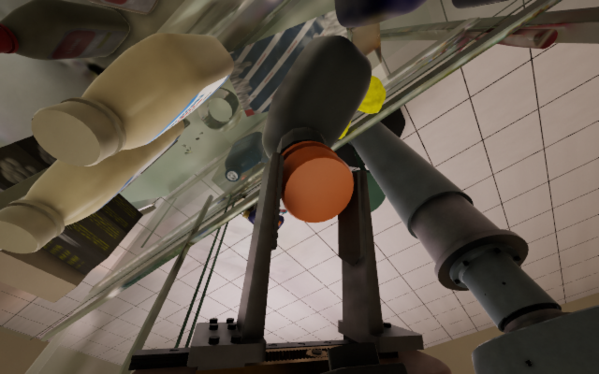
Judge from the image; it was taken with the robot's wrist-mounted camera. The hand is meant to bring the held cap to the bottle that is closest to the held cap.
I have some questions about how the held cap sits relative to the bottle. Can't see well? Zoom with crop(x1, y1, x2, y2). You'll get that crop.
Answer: crop(260, 120, 370, 230)
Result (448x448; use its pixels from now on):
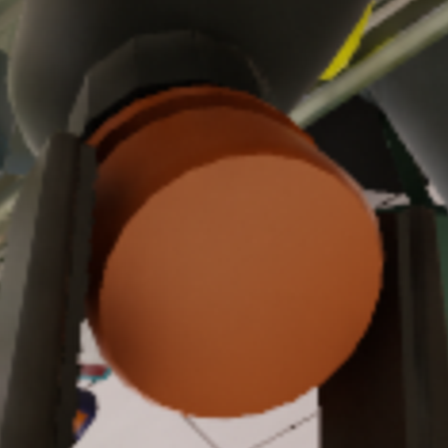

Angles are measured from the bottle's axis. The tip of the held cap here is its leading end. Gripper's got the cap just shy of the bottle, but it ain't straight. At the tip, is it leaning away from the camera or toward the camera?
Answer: Away

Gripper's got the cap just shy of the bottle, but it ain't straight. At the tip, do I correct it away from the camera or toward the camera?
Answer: Toward

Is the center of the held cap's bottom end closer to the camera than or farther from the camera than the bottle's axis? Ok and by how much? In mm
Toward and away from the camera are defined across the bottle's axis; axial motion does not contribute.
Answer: 3.4 mm farther

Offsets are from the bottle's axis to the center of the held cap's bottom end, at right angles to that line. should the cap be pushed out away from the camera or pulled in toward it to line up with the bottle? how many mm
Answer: pulled in toward the camera, 3.4 mm

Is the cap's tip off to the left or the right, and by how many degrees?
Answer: The left, 11°

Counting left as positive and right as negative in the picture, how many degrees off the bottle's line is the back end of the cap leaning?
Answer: -11°
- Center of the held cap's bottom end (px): (193, 223)
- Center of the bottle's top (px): (182, 191)
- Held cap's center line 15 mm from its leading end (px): (218, 258)
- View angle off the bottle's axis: 28 degrees
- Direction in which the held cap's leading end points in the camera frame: [-0.22, -0.40, 0.89]
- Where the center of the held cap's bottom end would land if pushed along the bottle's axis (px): (191, 208)
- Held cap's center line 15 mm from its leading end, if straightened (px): (201, 271)
